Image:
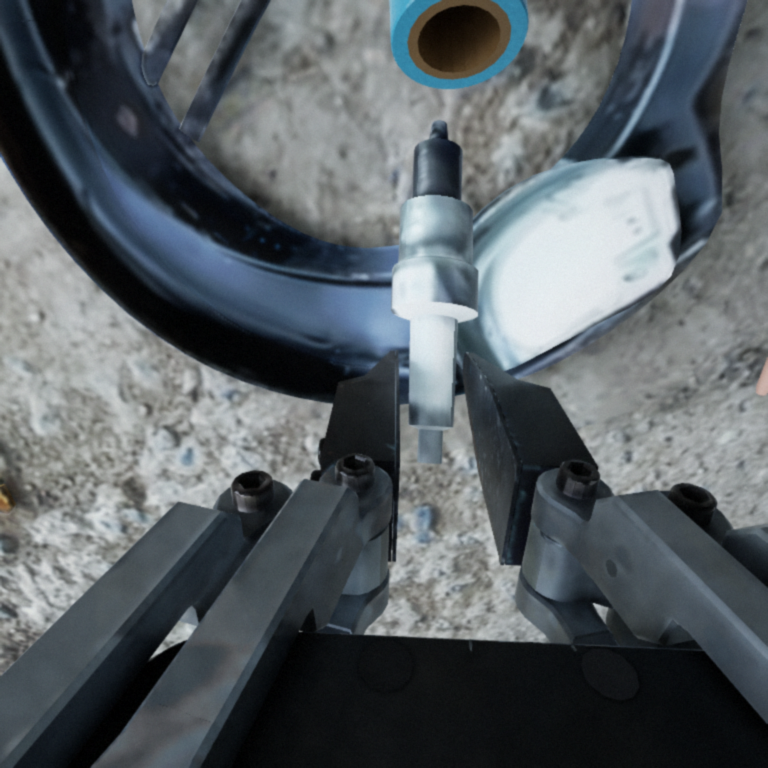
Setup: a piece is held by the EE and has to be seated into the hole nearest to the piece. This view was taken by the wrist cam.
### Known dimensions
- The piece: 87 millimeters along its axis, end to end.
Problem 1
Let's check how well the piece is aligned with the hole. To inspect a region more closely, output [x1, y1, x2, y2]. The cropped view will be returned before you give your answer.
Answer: [250, 10, 690, 450]
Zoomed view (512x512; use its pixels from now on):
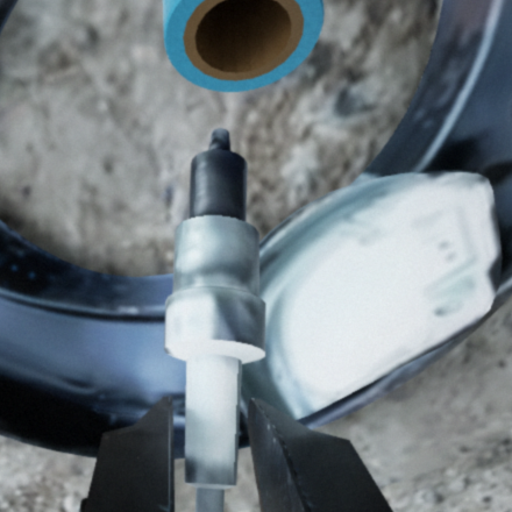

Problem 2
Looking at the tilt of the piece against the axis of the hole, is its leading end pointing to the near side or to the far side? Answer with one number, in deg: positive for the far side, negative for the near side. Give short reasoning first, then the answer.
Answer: If it were straight, the piece would be seen about 55° from end-on
It's seen about 57° from end-on
Its tail end leans 57 - 55 = 2° to the far side, so its leading end points to the near side
So: -2

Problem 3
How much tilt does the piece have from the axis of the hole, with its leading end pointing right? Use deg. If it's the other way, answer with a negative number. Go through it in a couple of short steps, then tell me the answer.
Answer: Leading end at (220, 133)
50 mm back along its center line: (214, 354)
If it were straight, that would be at (230, 352)
The difference has a component of 15.9 px left
At about 4.75 px/mm, that's 15.9 / 4.75 = 3.3 mm
Its tail end leans asin(3.3 / 50) = 4° that way, so its leading end points right
So: 4

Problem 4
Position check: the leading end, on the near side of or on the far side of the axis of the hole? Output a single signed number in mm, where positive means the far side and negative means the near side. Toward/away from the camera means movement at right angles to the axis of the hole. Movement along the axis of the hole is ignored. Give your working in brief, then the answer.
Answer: Leading end at (220, 133), hole at (242, 36)
Gap along the axis ≈ 28.5 mm
Pushed straight in, it lands at (215, 18)
Its miss has a component of 22.5 px to the near side
Scale that way ≈ 3.5 px/mm
Offset = 22.5 / 3.5 = 6.4 mm
So: -6.4
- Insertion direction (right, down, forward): [-0.03, -0.99, 0.13]
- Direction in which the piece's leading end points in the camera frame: [0.03, -0.99, 0.10]
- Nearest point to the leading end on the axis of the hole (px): (248, 147)
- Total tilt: 4°
